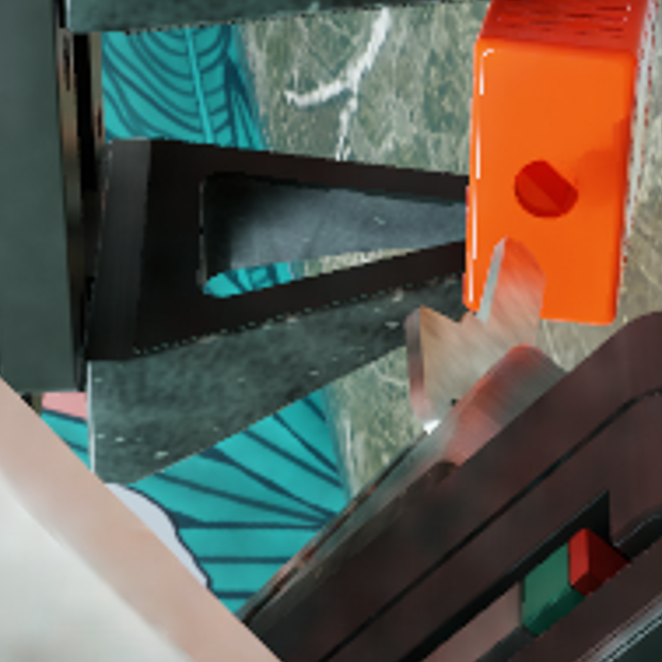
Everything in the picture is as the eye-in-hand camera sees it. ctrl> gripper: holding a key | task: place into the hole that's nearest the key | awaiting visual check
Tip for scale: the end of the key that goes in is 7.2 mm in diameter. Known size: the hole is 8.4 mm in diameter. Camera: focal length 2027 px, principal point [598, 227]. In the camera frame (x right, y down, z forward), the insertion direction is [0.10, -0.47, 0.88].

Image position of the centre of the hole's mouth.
[546, 189]
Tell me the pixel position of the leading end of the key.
[522, 253]
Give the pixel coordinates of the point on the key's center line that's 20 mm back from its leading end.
[507, 319]
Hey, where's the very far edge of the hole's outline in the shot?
[539, 217]
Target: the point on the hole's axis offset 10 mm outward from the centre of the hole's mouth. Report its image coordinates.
[536, 226]
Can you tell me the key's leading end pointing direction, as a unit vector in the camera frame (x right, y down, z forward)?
[0.05, -0.36, 0.93]
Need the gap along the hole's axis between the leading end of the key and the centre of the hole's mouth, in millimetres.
11.5
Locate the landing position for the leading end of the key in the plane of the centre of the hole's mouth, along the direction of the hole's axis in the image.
[534, 209]
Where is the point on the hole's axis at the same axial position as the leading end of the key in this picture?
[535, 232]
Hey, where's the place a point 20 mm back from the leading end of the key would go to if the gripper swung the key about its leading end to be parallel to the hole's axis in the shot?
[499, 339]
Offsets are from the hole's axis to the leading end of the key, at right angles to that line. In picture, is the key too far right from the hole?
No
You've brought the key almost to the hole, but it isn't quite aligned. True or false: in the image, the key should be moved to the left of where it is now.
False
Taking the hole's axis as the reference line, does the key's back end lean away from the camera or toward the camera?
toward
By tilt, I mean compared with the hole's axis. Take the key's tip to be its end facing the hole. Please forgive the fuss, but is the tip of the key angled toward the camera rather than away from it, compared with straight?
No
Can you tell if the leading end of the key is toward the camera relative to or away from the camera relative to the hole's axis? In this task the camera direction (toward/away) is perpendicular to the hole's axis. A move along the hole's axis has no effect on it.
away
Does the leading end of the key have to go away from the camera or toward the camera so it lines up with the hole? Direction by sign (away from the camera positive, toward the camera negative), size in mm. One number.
-3.3
